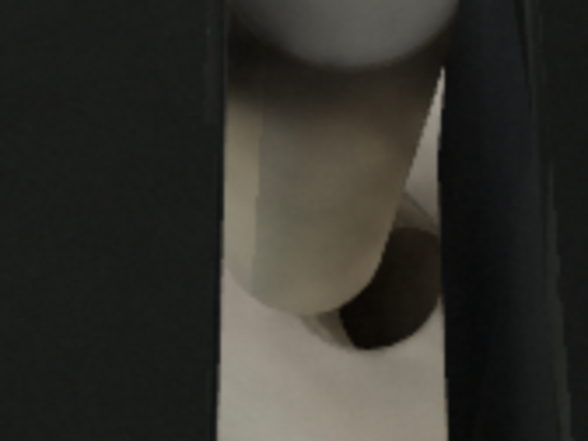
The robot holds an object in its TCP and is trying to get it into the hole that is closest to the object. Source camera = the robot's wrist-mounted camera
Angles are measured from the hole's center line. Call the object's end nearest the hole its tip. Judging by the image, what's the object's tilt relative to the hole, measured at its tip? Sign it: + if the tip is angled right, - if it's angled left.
-13°
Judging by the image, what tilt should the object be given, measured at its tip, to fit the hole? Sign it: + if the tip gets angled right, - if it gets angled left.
13°
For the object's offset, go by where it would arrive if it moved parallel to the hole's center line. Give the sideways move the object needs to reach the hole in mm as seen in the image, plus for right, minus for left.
+2.1 mm
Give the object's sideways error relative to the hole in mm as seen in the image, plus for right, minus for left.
-2.1 mm
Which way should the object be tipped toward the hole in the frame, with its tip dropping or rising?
rising
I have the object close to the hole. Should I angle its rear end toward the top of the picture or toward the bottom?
Bottom
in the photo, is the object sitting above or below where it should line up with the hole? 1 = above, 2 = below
1
